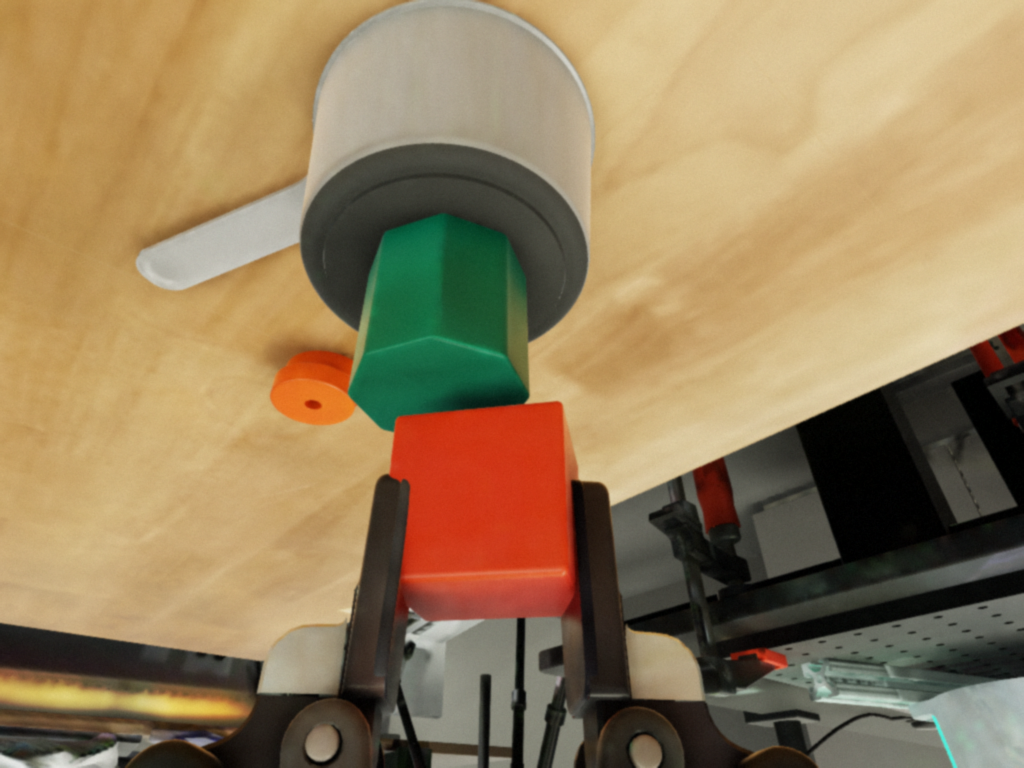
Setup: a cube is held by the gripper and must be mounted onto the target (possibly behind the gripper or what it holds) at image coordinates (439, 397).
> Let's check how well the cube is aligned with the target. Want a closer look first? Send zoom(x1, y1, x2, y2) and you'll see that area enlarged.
zoom(190, 220, 660, 690)
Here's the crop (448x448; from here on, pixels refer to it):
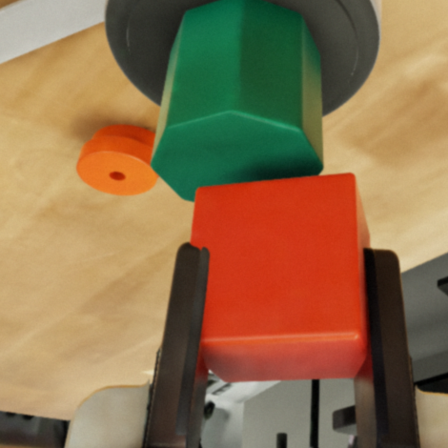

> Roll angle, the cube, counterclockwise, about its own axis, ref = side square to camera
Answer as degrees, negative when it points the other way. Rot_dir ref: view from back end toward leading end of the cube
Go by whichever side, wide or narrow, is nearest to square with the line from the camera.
13

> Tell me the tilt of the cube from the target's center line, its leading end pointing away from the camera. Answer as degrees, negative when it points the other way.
-2

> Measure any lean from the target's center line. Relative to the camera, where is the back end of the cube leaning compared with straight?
Away from the camera

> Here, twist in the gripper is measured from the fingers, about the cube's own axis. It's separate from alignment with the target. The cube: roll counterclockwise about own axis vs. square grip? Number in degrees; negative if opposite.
15

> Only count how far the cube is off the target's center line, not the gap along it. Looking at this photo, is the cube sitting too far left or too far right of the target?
It's sitting too far right.
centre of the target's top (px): (237, 169)
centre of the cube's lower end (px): (288, 210)
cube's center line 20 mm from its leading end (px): (285, 297)
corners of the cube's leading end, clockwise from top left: (194, 184), (355, 168), (369, 233), (234, 243)
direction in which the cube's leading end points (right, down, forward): [0.01, -0.83, 0.56]
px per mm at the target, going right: 4.4
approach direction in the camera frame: [-0.01, -0.81, 0.59]
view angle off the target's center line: 55°
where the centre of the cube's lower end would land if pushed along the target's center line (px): (288, 170)
